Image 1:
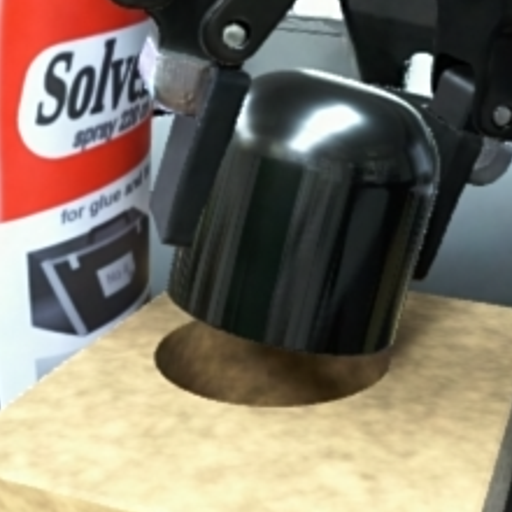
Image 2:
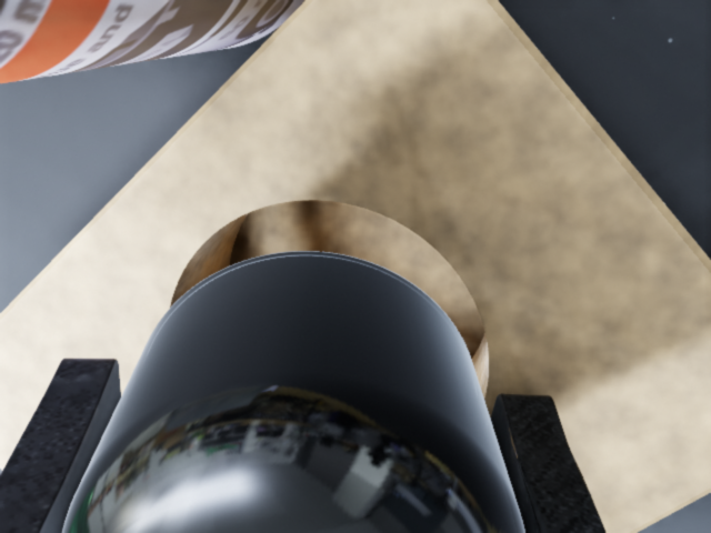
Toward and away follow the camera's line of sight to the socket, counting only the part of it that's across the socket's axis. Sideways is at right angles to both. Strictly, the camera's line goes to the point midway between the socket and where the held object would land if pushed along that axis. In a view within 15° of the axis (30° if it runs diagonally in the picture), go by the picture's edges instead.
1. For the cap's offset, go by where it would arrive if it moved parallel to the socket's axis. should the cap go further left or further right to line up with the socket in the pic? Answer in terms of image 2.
further left
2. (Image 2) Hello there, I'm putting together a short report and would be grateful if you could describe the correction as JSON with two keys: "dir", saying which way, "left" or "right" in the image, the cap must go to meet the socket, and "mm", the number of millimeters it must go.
{"dir": "left", "mm": 2}
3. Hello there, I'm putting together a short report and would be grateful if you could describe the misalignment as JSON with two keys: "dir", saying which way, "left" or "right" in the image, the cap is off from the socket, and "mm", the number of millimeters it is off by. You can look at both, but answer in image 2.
{"dir": "right", "mm": 2}
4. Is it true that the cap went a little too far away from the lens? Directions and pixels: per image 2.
Yes
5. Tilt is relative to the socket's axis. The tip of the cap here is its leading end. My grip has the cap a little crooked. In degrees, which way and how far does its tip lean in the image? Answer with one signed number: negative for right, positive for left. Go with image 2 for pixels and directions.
11°
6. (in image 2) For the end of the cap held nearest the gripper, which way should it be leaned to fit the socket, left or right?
left
